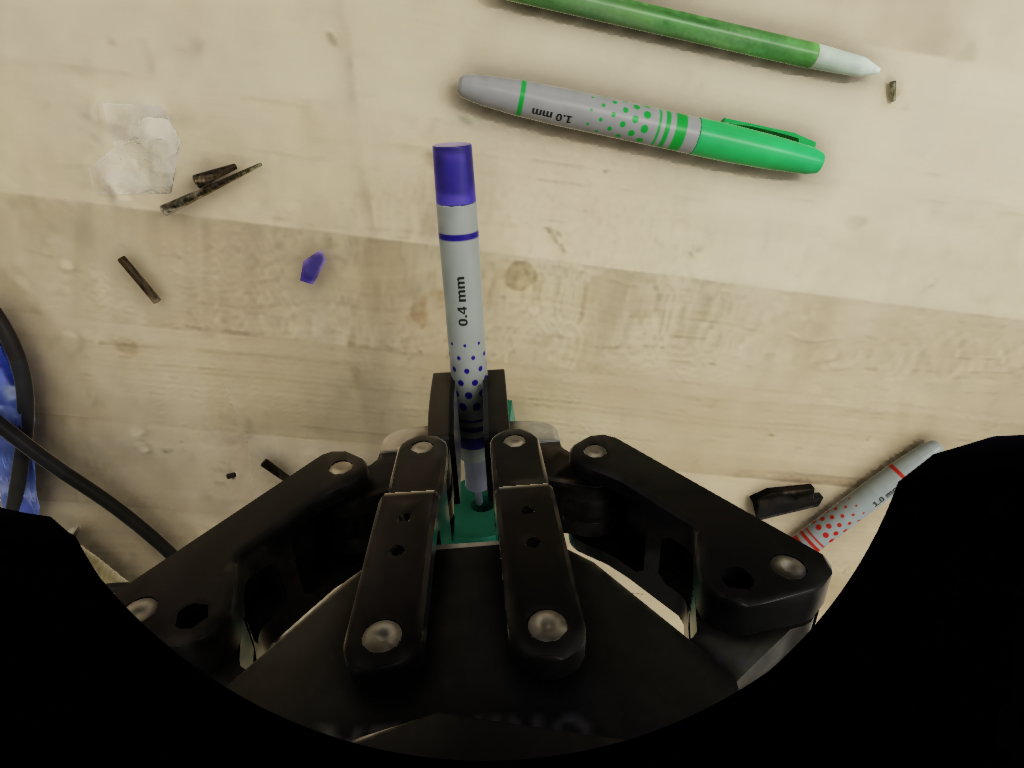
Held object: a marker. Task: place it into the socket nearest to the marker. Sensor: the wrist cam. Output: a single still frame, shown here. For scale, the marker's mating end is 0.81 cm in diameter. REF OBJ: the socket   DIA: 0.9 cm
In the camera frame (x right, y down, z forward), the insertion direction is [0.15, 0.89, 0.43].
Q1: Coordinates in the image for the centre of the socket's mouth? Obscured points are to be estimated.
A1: (483, 503)
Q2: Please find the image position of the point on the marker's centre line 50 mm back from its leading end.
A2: (469, 370)
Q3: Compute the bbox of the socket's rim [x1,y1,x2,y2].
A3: [470, 495, 497, 512]
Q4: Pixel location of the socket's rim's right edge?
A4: (497, 500)
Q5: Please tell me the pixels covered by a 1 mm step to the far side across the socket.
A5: 1.8
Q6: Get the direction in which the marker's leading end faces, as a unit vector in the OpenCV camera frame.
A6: [0.03, 0.88, 0.47]
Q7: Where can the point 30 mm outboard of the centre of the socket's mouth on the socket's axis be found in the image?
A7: (467, 426)
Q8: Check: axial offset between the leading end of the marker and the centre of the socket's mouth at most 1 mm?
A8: yes
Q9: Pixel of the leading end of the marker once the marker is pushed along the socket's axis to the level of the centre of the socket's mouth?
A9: (479, 504)
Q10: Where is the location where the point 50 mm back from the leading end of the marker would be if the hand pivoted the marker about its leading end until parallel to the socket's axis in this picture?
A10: (449, 369)
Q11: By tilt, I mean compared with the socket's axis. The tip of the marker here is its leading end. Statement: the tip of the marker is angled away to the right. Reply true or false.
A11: false
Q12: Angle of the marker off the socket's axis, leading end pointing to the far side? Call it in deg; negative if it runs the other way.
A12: +3
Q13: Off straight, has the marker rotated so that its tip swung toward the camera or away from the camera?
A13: Away from the camera
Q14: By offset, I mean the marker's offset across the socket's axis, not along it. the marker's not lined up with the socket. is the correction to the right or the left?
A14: to the right
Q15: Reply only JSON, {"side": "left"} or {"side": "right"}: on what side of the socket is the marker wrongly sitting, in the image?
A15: {"side": "left"}
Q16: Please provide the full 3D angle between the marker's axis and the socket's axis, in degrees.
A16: 7 degrees
